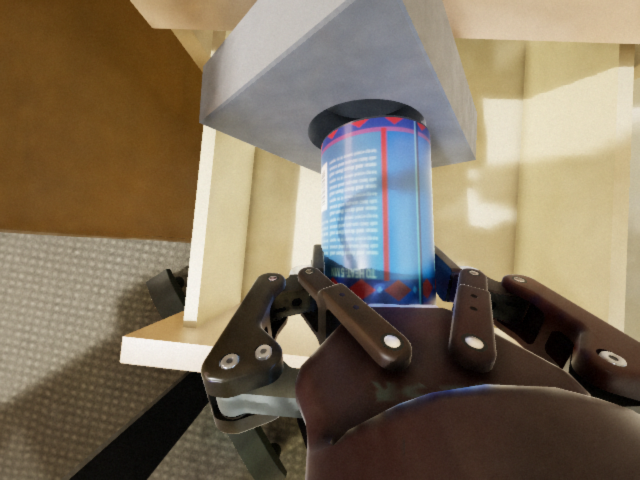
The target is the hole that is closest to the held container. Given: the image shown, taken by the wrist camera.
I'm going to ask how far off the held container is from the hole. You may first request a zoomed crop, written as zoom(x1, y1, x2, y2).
zoom(170, 40, 460, 330)
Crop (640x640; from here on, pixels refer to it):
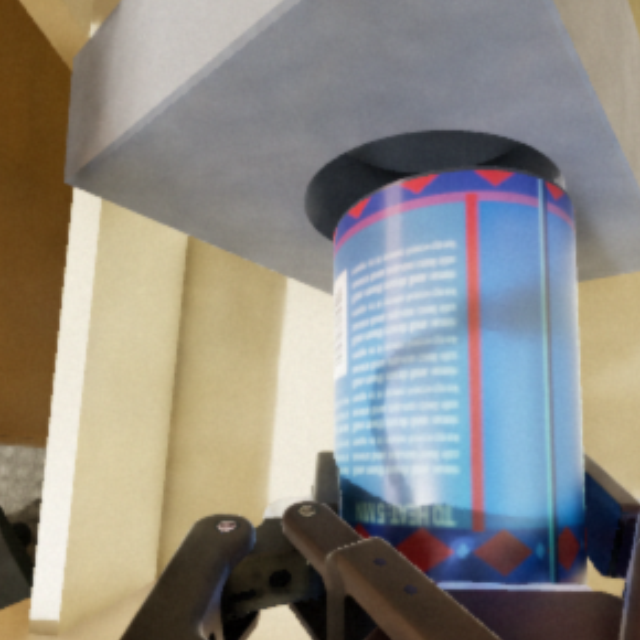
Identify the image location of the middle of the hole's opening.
(428, 211)
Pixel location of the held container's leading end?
(447, 234)
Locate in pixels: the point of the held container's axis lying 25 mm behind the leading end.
(448, 310)
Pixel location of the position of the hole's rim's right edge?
(561, 206)
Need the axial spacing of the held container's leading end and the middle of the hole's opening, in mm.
2.6 mm
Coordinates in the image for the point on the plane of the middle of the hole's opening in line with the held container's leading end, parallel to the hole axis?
(447, 226)
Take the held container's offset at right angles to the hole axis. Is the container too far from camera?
Yes
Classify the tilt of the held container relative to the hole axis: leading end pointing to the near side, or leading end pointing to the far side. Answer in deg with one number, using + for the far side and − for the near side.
+1.5
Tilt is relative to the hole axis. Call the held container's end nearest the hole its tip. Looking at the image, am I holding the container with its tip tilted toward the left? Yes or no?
Yes
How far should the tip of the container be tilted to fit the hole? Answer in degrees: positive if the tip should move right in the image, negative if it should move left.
+3.3°
